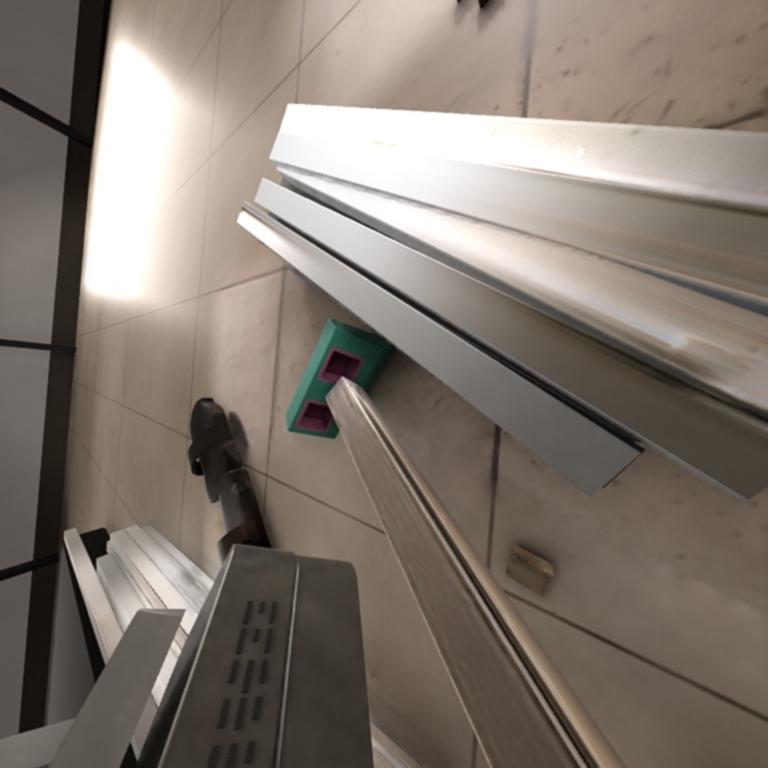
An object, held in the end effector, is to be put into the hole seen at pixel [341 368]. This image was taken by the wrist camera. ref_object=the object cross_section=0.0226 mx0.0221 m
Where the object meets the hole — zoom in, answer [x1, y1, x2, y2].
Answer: [280, 310, 420, 450]
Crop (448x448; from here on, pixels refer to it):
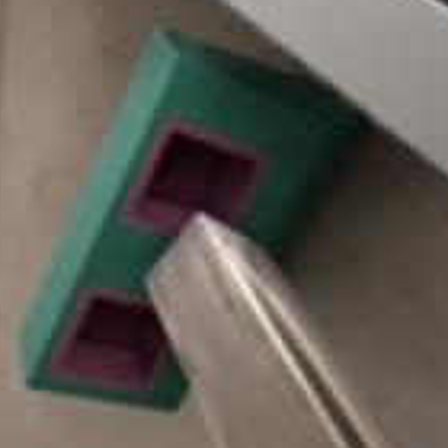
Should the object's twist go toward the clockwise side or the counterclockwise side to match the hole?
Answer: counterclockwise
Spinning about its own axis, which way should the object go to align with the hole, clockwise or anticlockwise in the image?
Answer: It should go anticlockwise.
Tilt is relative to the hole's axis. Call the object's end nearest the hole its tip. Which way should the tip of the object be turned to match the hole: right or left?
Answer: Right
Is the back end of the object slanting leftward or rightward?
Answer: It slants rightward.
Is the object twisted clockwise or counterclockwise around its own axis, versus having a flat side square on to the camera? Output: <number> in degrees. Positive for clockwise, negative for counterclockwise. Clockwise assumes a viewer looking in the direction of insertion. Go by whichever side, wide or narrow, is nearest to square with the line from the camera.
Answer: -26
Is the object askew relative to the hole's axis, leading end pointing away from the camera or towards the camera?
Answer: towards
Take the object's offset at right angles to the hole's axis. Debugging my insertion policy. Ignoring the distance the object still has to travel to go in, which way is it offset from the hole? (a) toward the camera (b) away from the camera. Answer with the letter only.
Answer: b
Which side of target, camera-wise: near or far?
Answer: Far.
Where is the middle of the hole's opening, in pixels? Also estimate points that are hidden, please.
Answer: (196, 188)
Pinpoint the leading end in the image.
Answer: (206, 265)
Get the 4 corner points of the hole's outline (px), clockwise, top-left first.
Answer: (172, 129), (259, 162), (218, 241), (131, 214)
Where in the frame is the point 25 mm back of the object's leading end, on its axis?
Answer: (240, 324)
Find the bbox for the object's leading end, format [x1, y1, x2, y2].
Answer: [143, 211, 266, 315]
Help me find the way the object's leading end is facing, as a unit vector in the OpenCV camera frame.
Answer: [-0.42, -0.50, 0.76]
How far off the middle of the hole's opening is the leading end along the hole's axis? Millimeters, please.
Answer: 8 mm
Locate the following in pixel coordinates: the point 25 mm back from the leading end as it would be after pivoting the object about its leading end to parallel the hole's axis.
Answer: (234, 322)
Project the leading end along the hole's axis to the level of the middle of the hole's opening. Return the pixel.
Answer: (198, 250)
